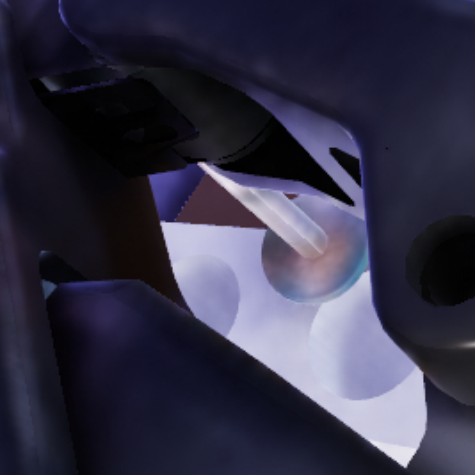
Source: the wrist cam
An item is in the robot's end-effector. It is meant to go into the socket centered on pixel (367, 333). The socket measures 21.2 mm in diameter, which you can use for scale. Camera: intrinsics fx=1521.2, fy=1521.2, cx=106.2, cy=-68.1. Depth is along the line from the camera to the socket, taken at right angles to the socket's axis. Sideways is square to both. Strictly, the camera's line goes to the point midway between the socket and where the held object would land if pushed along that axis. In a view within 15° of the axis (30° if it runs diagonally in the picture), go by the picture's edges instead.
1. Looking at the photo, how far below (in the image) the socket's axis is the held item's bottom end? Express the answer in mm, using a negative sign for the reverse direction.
-5.0
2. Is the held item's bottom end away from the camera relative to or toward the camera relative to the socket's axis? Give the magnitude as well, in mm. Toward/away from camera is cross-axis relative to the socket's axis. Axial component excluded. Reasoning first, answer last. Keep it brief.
Leading end at [319, 248], socket at [367, 333]
Gap along the axis ≈ 7.1 mm
Pushed straight in, it lands at [341, 268]
Its miss has a component of 61.6 px away from the camera
Scale that way ≈ 5.08 px/mm
Offset = 61.6 / 5.08 = 12.1 mm
Final answer: away, 12.1 mm
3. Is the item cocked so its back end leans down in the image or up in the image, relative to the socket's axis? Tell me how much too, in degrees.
0°
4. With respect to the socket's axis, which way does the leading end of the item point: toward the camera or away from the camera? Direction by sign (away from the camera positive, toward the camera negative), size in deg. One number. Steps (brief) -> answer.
If it were straight, the item would be seen about 42° from end-on
It's seen about 35° from end-on
Its back end leans 42 - 35 = 7° toward the camera, so its leading end points away from the camera
Final answer: 7
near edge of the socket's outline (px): [411, 372]
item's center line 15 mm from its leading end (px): [275, 209]
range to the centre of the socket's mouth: 24.5 cm
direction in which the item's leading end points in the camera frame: [0.54, 0.53, 0.66]
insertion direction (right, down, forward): [0.59, 0.57, 0.57]
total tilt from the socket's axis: 7°
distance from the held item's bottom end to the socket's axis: 13.1 mm
